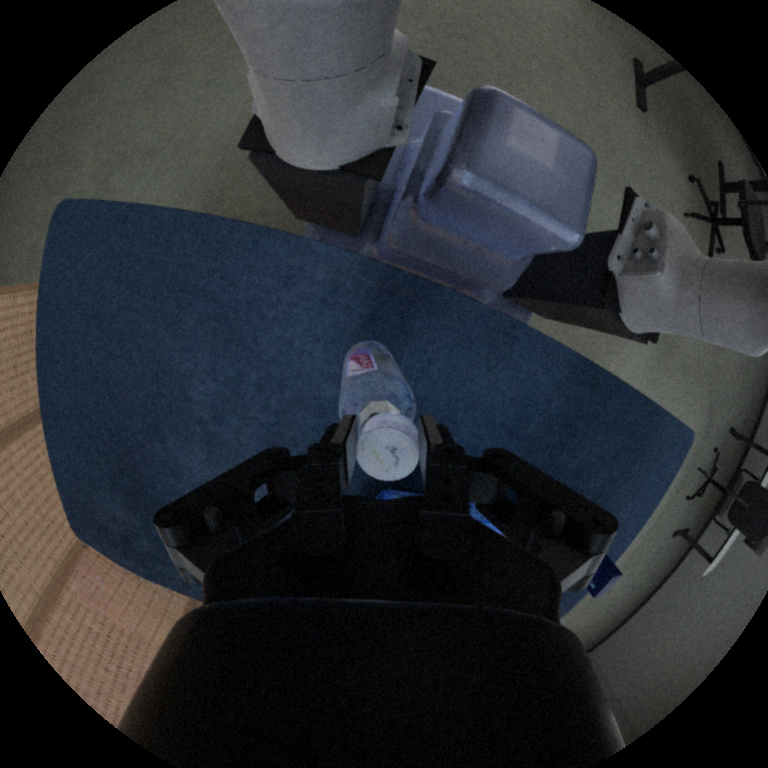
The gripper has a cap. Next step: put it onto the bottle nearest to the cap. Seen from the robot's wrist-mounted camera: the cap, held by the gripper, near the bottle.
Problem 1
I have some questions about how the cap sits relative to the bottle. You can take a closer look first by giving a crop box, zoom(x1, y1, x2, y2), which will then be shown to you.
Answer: zoom(340, 390, 450, 500)
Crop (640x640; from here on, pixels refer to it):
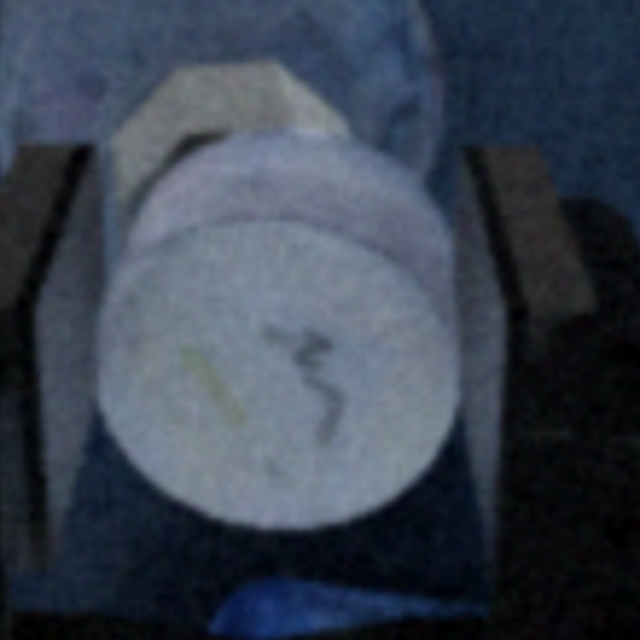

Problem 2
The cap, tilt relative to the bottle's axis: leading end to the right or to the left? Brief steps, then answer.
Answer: Leading end at (294, 274)
20 mm back along its center line: (274, 376)
If it were straight, that would be at (322, 378)
The difference has a component of 45.9 px to the left
At about 11.24 px/mm, that's 45.9 / 11.24 = 4.1 mm
Its rear end leans asin(4.1 / 20) = 12° that way, so its leading end points to the right
Final answer: right

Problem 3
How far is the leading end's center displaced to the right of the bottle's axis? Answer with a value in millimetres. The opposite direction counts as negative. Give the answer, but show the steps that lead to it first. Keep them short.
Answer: Leading end at (294, 274), bottle at (244, 245)
Gap along the axis ≈ 5.5 mm
Pushed straight on, it lands at (287, 249)
Its miss has a component of 41.3 px to the right
Scale that way ≈ 9.82 px/mm
Offset = 41.3 / 9.82 = 4.2 mm
Final answer: 4.2

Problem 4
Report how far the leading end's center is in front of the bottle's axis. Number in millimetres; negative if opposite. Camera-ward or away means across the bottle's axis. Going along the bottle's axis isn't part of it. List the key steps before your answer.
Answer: Leading end at (294, 274), bottle at (244, 245)
Gap along the axis ≈ 5.5 mm
Pushed straight on, it lands at (287, 249)
Its miss has a component of 13.9 px away from the viewer
Scale that way ≈ 8.66 px/mm
Offset = 13.9 / 8.66 = 1.6 mm
Final answer: -1.6
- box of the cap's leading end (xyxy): [132, 121, 460, 415]
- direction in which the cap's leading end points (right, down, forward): [0.11, -0.29, 0.95]
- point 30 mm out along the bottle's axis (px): (278, 401)
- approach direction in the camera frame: [-0.10, -0.30, 0.95]
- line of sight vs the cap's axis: 28 degrees
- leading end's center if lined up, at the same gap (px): (249, 271)
